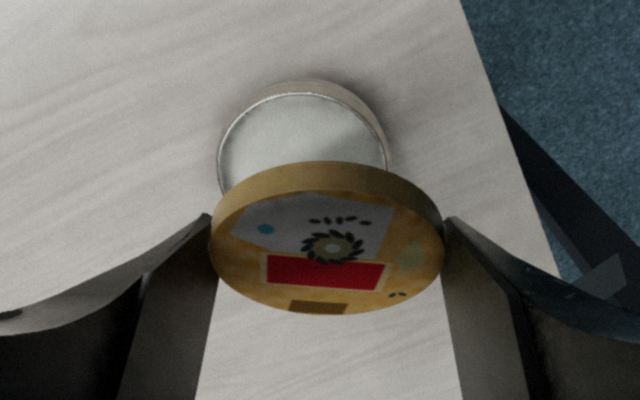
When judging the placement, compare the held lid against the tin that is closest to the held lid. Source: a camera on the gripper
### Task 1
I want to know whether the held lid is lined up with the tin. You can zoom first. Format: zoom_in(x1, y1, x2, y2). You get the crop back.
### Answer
zoom_in(180, 0, 550, 370)
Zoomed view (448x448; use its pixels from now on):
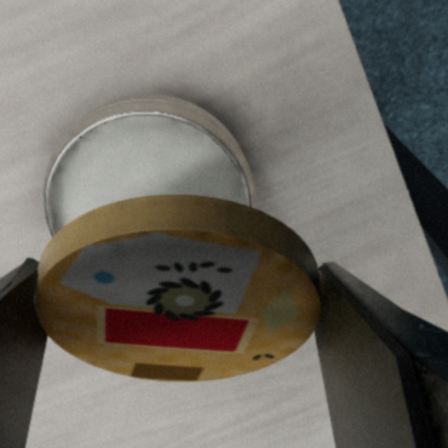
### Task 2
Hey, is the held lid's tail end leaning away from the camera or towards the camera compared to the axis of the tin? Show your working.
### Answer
Leading end at (177, 289)
10 mm back along its center line: (176, 323)
If it were straight, that would be at (176, 312)
The difference has a component of 12.8 px away from the camera
At about 3.38 px/mm, that's 12.8 / 3.38 = 3.8 mm
Its tail end leans asin(3.8 / 10) = 22° that way, so its leading end points towards the camera
Answer: Away
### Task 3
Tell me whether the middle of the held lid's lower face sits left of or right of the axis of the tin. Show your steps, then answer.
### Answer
Leading end at (177, 289), tin at (147, 212)
Gap along the axis ≈ 42.9 mm
Pushed straight on, it lands at (180, 215)
Its miss has a component of 33.2 px right
Scale that way ≈ 3.13 px/mm
Offset = 33.2 / 3.13 = 10.6 mm
Answer: Right
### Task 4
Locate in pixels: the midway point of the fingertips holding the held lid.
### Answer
(177, 258)
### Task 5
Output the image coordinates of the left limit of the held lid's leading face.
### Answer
(38, 280)
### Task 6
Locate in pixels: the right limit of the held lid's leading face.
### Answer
(313, 298)
